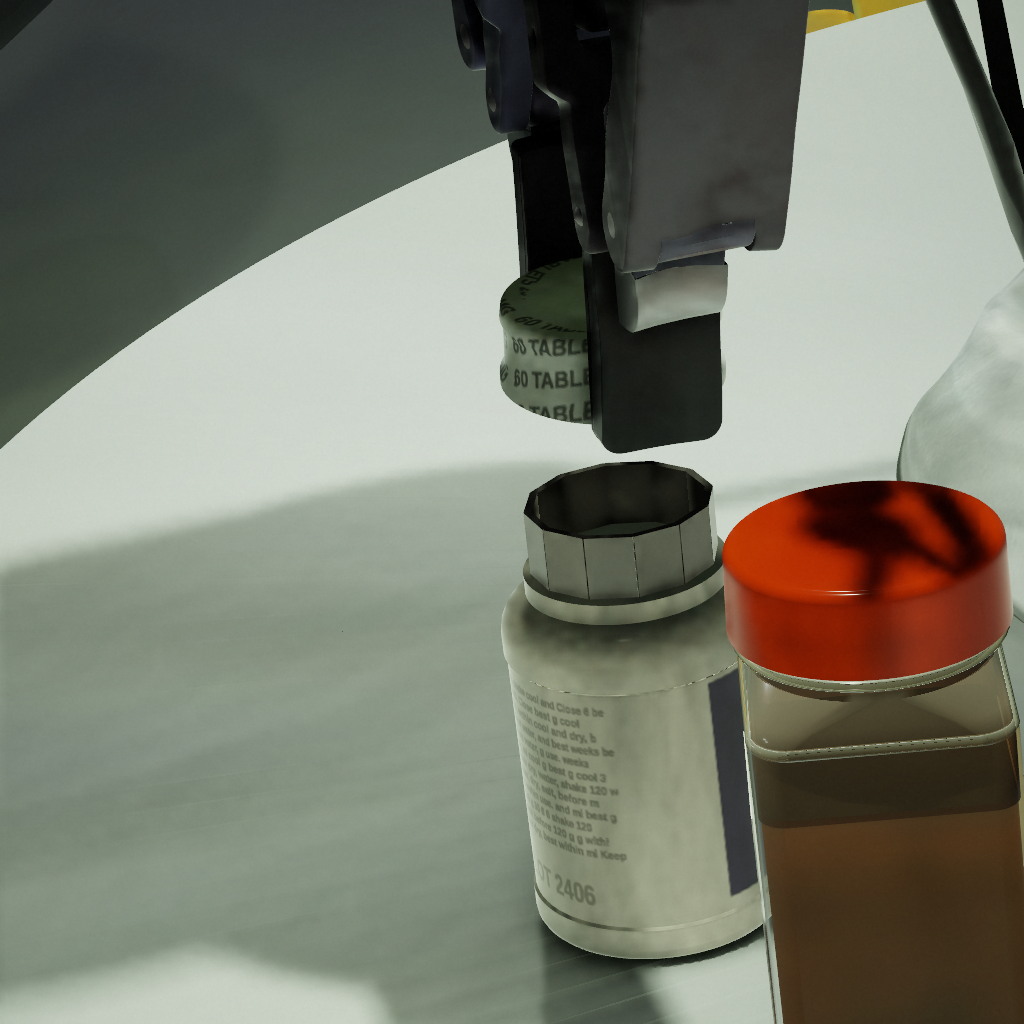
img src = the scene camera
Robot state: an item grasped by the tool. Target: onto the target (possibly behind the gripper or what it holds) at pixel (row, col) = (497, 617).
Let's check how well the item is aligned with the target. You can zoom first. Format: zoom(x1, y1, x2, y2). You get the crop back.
zoom(420, 240, 820, 640)
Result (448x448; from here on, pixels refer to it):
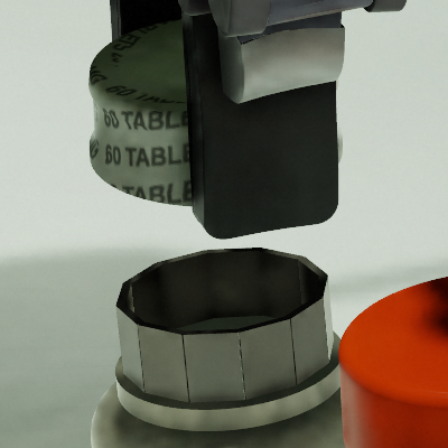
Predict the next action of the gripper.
Tilt the item's upper end 4° left and 3° to the far side, pivoting on its bottom. Move the item 1.6 mm left and 1.8 mm to the near side. Then push it straight on.
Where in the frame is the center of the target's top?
(221, 288)
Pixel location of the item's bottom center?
(216, 151)
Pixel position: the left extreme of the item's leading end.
(89, 157)
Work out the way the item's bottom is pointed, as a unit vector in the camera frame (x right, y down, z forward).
[0.04, 0.89, 0.46]
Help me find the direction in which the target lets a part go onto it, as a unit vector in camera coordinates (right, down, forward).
[0.12, 0.91, 0.40]
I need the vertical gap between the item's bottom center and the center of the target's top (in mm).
22.5 mm
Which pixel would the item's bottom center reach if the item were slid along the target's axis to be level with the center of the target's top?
(231, 283)
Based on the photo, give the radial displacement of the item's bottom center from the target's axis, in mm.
2.4 mm
